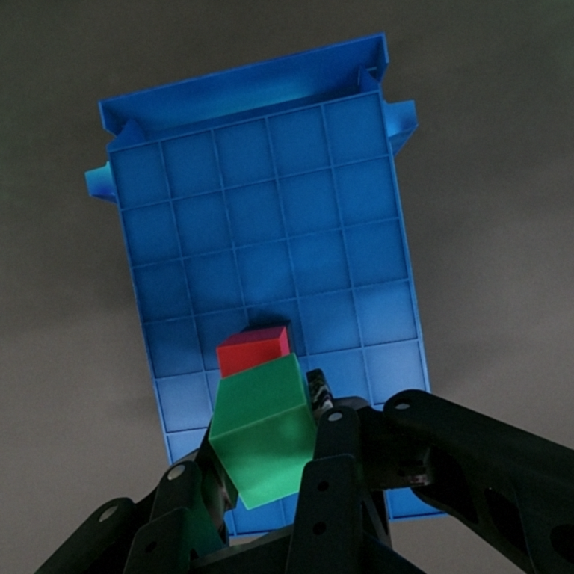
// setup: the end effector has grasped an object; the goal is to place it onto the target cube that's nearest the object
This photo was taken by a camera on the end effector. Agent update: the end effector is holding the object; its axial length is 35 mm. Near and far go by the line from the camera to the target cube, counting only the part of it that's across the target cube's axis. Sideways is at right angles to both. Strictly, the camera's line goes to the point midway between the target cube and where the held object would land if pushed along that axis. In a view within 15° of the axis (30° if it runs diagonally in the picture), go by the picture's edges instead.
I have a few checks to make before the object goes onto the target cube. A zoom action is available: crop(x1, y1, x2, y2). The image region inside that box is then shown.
crop(180, 270, 400, 490)
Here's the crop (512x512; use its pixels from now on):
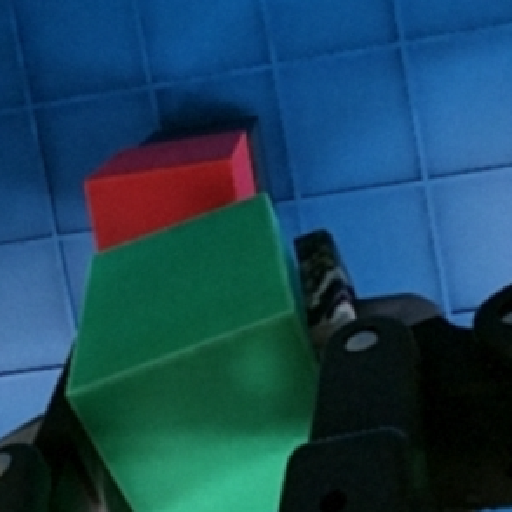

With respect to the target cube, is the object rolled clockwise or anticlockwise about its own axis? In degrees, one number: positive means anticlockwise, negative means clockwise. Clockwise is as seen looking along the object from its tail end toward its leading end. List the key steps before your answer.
Across its leading end, its midline runs from [126, 326] to [295, 264]
Matched to the target cube, that would run from [121, 313] to [299, 277]
So it's rolled about 10° anticlockwise
Answer: 10

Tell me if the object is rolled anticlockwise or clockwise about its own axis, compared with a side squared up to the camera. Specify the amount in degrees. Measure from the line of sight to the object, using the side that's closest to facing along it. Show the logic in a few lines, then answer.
Across its leading end, its midline runs from [126, 326] to [295, 264]
Square to the camera, that would run from [119, 304] to [300, 285]
So it's rolled about 17° anticlockwise
Answer: anticlockwise, 17°

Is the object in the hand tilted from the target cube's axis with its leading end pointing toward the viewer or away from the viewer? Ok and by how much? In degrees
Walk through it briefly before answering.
Leading end at [210, 295]
30 mm back along its center line: [220, 416]
If it were straight, that would be at [184, 374]
The difference has a component of 27.5 px away from the viewer
At about 6.19 px/mm, that's 27.5 / 6.19 = 4.4 mm
Its tail end leans asin(4.4 / 30) = 8° that way, so its leading end points toward the viewer
Answer: toward, 8°

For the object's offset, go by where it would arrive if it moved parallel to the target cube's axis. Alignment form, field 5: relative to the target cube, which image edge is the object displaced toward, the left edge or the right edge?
Right edge

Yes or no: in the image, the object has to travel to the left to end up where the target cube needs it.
Yes

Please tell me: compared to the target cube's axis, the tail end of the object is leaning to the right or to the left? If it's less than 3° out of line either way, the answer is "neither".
right

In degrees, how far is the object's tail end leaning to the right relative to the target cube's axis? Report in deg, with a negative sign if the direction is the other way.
15

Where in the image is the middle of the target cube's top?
[169, 243]

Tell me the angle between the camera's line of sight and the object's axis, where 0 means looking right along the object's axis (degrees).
36°

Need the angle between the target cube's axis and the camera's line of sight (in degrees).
22°

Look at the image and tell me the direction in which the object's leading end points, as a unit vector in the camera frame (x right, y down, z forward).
[-0.10, -0.30, 0.95]

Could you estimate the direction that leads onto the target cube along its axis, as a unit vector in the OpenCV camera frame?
[0.08, -0.06, 0.99]

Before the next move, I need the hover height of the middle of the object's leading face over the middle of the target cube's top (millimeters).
25.9 mm

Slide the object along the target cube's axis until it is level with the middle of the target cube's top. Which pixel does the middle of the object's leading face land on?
[225, 249]

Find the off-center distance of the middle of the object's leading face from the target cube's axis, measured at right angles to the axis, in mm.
12.9 mm
